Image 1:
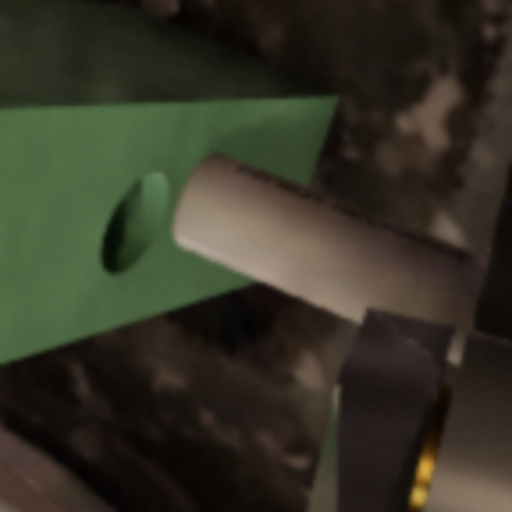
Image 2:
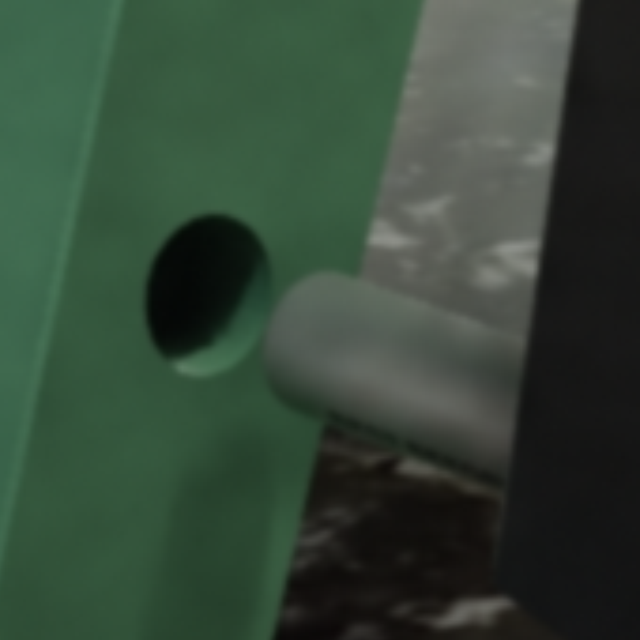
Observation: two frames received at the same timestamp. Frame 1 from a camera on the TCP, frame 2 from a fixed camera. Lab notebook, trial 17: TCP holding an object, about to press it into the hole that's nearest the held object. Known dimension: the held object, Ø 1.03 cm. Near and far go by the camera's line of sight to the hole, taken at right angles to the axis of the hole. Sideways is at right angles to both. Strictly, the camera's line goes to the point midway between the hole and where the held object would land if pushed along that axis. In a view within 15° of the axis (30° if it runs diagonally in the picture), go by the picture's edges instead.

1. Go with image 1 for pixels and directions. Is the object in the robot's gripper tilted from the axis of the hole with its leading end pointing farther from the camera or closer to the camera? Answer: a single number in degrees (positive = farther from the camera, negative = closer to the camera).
-2

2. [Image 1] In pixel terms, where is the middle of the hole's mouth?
x=135, y=223

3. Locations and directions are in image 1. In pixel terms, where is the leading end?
x=195, y=197

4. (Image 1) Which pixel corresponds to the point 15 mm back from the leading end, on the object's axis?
x=322, y=249

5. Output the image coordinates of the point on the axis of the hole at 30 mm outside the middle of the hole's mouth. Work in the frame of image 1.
x=384, y=347

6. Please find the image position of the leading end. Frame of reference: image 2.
x=309, y=339

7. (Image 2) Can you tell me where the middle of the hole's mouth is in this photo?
x=210, y=295

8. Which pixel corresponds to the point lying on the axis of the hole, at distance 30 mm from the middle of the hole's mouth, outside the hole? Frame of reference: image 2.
x=541, y=401

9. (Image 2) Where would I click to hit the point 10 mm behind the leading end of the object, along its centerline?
x=416, y=380

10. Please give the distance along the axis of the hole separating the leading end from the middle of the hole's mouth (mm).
5.0

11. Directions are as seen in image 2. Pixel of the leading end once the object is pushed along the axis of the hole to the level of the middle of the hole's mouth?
x=258, y=323

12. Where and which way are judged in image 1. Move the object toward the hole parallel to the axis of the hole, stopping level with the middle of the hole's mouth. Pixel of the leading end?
x=156, y=178

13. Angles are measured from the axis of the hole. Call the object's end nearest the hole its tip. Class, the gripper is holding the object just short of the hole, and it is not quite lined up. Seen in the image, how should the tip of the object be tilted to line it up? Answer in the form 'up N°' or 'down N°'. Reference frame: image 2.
down 2°

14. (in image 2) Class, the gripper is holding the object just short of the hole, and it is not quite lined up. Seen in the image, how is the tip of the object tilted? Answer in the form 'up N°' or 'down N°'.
up 2°

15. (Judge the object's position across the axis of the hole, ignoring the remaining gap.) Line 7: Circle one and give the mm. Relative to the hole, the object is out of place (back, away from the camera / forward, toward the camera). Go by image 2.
Back, away from the camera, 5.0 mm

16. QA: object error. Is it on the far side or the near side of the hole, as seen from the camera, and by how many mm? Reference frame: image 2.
Far side, 5.0 mm
